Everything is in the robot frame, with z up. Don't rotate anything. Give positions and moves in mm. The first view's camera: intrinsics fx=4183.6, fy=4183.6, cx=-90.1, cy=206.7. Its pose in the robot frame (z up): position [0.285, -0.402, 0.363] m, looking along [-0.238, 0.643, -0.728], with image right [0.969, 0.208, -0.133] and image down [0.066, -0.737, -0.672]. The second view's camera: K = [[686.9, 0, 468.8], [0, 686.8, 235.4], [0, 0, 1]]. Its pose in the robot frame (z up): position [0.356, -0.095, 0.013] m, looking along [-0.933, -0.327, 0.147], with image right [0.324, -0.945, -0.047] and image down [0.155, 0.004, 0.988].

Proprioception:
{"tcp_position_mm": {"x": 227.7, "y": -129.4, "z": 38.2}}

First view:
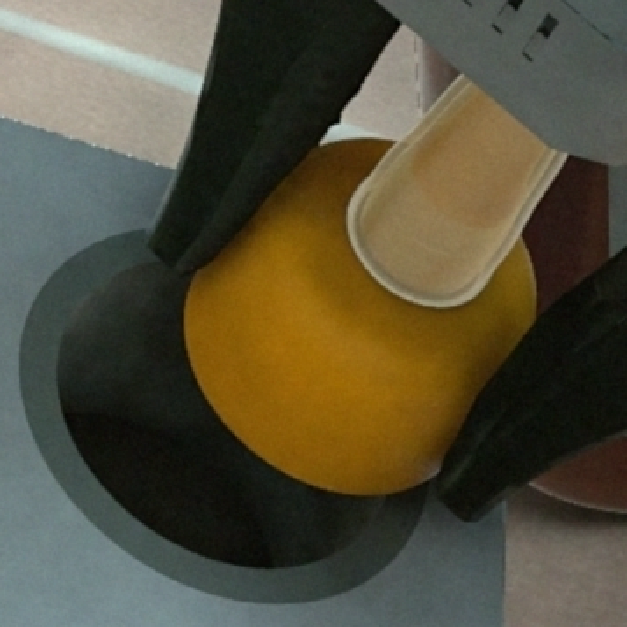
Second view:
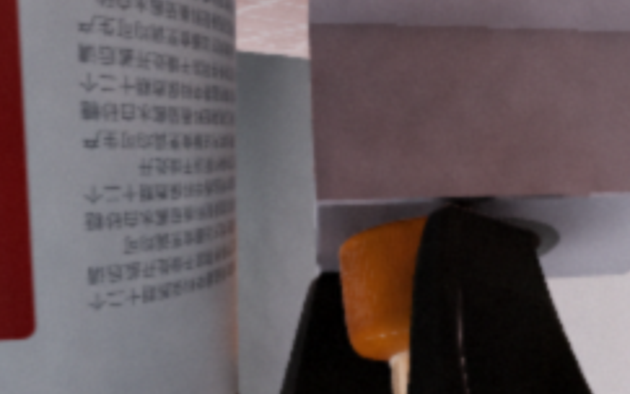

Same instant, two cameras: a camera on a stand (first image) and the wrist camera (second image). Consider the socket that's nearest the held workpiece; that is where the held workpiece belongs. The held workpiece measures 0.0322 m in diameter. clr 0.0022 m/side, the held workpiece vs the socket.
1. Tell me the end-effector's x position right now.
227.7
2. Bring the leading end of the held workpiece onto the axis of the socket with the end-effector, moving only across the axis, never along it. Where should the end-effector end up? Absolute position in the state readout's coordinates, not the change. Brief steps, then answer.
Now at {"x": 227.7, "y": -129.4, "z": 38.2}
Move by {"x": -8.0, "y": -10.2, "z": 4.2}
x: 227.7 - 8.0 = 219.7
y: -129.4 - 10.2 = -139.6
z: 38.2 + 4.2 = 42.4
=> {"x": 219.7, "y": -139.6, "z": 42.4}
